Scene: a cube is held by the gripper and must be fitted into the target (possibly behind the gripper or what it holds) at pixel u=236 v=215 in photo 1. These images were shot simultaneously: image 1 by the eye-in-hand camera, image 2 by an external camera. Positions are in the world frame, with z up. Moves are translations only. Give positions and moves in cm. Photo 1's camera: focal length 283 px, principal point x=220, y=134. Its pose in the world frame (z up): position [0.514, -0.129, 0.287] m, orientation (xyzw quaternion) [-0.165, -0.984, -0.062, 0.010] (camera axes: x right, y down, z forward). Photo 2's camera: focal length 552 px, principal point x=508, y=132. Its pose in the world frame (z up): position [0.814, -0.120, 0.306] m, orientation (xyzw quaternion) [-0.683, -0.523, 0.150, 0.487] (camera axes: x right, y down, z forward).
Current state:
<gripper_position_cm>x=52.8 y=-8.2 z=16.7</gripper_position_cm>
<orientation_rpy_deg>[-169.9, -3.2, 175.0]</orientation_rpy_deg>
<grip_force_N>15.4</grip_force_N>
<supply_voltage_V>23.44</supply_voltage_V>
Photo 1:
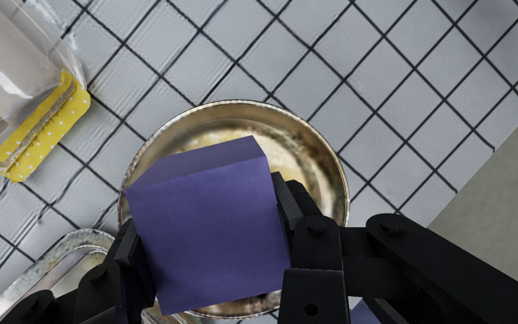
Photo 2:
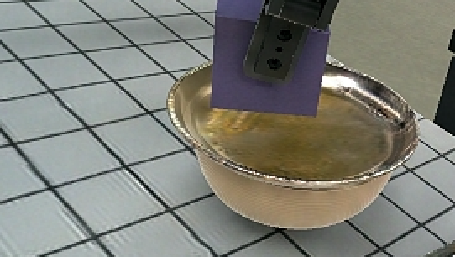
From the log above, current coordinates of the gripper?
x=52.8 y=-8.2 z=16.7
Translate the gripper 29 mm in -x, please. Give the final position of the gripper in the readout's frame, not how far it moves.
x=49.9 y=-8.2 z=16.7
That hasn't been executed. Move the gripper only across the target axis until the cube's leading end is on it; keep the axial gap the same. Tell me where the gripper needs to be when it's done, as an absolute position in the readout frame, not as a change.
x=52.3 y=-5.8 z=16.7
